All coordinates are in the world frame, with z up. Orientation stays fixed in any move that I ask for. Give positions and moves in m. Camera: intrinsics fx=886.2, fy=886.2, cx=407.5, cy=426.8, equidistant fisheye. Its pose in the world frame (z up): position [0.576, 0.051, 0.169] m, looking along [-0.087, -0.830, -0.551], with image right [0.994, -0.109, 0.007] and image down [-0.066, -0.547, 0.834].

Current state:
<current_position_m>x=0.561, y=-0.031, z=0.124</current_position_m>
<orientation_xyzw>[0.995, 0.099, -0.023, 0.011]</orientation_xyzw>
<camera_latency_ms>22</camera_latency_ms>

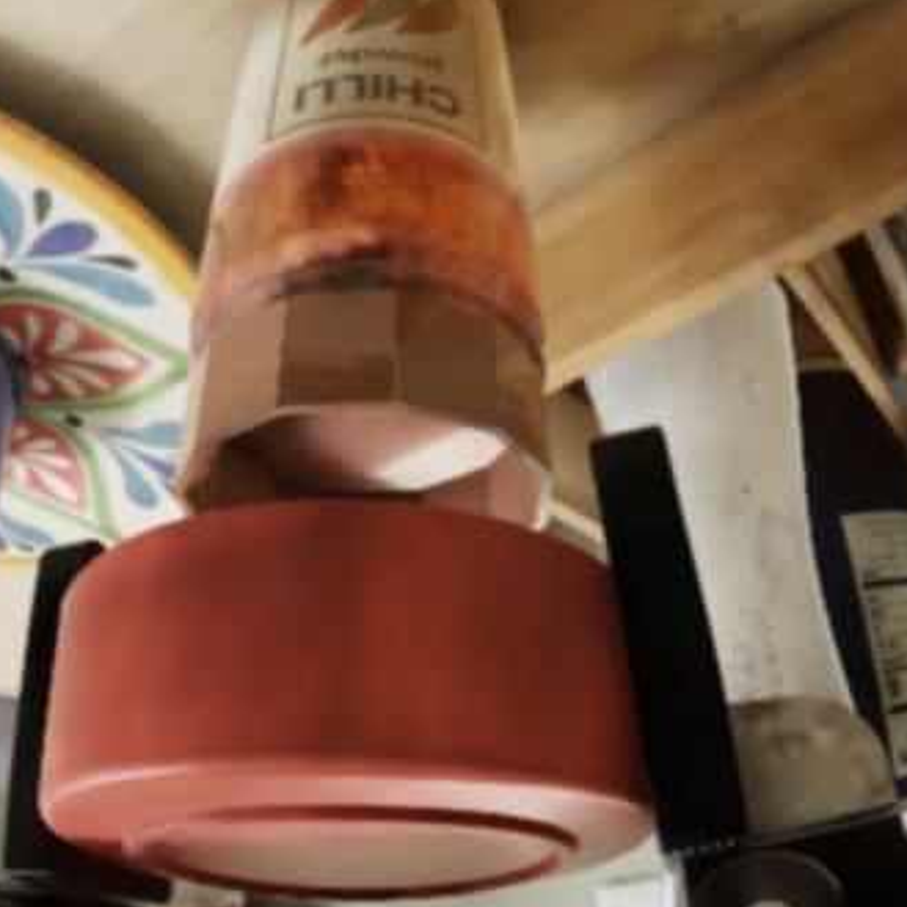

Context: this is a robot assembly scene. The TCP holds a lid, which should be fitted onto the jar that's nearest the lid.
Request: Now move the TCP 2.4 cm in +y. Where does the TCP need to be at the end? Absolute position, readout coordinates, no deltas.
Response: x=0.561, y=-0.007, z=0.124

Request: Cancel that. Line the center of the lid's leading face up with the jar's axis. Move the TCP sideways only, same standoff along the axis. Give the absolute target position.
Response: x=0.559, y=-0.051, z=0.124

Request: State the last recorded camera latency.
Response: 22 ms
